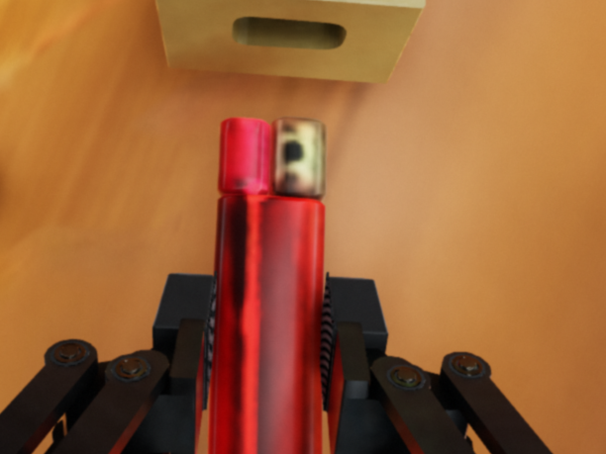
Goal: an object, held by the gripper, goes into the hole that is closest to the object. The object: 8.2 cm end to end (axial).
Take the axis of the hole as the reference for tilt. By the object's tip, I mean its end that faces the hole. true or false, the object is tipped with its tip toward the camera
true
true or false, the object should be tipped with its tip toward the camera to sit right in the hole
false
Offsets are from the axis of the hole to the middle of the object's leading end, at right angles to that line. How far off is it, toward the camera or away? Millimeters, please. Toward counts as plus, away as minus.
-2.1 mm
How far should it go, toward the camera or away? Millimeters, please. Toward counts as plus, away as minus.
+2.1 mm
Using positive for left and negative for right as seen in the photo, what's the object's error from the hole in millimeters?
+2.0 mm
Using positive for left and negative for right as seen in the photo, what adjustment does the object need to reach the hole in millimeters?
-2.0 mm
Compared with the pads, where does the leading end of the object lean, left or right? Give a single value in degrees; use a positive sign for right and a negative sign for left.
0
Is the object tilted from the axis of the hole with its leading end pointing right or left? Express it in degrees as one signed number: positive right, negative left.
-1
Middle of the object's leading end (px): [273, 120]
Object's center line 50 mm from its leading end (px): [264, 378]
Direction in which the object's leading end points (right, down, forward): [0.03, -0.98, 0.18]
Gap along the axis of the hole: 17.8 mm
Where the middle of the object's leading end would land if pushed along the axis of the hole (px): [278, 38]
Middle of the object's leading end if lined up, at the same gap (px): [284, 116]
